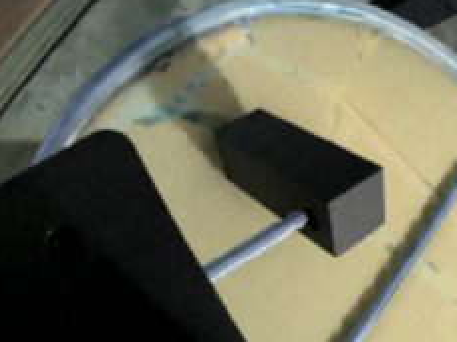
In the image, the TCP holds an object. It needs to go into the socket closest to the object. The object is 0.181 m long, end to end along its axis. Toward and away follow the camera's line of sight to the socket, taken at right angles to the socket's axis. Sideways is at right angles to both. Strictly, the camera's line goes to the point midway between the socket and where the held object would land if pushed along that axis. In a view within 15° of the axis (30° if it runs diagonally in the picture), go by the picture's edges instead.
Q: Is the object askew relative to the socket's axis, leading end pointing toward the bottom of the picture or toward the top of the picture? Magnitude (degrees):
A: 0 degrees
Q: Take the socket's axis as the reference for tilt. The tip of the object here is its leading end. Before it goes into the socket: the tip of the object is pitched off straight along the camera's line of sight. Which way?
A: Toward the lens
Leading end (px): (303, 215)
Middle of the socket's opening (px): (310, 218)
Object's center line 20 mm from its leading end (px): (260, 242)
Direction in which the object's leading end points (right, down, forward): [0.79, -0.47, 0.39]
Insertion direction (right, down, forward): [0.76, -0.44, 0.49]
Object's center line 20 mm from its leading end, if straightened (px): (261, 241)
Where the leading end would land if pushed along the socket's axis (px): (309, 211)
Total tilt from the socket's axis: 7 degrees
